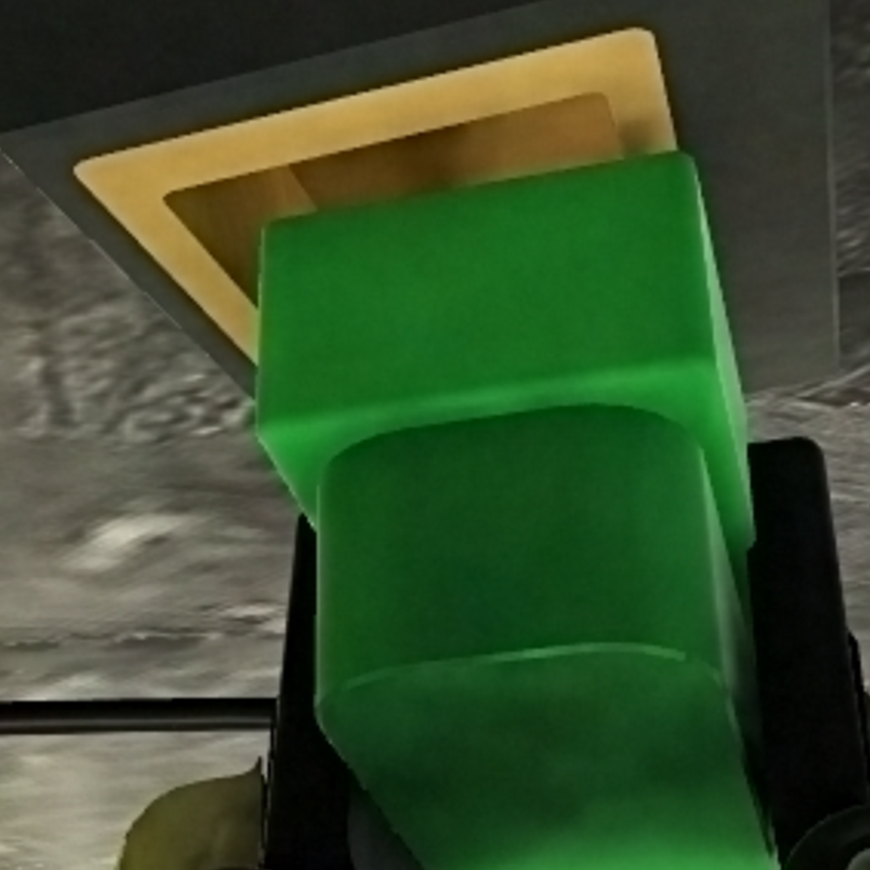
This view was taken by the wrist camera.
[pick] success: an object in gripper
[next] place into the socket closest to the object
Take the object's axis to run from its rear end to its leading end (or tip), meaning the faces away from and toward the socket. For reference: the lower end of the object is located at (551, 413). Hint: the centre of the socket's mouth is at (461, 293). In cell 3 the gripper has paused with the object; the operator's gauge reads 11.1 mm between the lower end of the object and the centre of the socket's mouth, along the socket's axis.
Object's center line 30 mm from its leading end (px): (571, 750)
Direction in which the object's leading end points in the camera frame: [0.00, -0.86, 0.52]
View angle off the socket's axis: 69°
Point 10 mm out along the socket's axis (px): (479, 405)
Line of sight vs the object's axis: 58°
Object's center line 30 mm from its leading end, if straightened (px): (614, 772)
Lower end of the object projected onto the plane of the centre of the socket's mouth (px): (529, 290)
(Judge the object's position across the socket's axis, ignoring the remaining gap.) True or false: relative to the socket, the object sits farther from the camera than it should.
True
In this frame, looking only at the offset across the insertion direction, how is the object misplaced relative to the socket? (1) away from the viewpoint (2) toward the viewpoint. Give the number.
1
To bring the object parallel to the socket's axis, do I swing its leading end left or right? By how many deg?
Left, 6°
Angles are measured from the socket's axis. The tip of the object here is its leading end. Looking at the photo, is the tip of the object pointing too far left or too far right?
It's pointing too far right.
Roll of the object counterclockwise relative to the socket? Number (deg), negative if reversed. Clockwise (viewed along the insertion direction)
1
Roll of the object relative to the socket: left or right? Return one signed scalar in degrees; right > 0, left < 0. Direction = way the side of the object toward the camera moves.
-1
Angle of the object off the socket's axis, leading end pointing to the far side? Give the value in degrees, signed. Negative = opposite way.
15
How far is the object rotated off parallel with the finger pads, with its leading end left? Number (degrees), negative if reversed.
0
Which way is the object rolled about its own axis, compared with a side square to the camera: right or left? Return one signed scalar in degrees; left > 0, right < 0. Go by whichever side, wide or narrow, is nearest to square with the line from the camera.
9
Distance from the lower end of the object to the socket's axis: 6 mm
